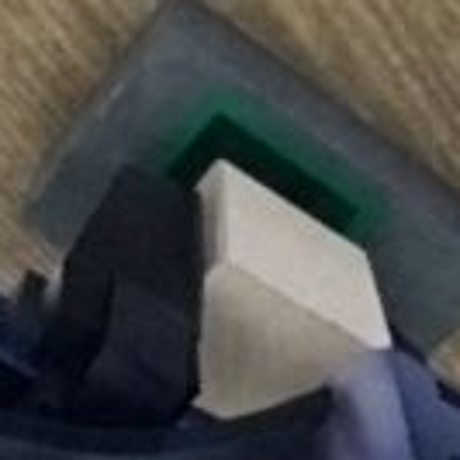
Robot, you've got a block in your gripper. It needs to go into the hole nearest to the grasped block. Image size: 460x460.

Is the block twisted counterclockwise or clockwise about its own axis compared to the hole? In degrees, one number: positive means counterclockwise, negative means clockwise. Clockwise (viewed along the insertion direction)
1
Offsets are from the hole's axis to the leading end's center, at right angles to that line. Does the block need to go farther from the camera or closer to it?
Closer to the camera, by 1.6 mm.
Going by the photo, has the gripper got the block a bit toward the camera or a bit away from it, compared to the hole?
A bit away from the camera, 1.6 mm.
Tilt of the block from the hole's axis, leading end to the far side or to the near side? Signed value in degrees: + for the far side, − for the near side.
1
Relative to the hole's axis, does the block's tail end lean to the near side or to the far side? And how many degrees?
near side, 1 degree
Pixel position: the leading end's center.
(241, 270)
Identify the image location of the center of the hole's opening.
(236, 225)
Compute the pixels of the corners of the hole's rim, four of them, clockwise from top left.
(216, 109), (363, 211), (254, 326), (111, 236)
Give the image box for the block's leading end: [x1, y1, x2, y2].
[114, 155, 369, 370]
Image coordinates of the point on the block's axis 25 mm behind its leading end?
(247, 364)
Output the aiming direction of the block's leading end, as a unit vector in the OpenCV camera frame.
[-0.08, -0.29, 0.95]
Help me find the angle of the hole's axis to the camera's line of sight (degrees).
30 degrees
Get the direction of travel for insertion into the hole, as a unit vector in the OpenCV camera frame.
[-0.07, -0.30, 0.95]
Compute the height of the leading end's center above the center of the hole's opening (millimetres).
12.1 mm
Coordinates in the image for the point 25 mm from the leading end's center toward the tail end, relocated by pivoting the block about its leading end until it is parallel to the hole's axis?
(244, 366)
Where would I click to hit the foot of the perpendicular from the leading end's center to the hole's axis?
(237, 262)
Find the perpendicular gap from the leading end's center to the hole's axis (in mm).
1.7 mm
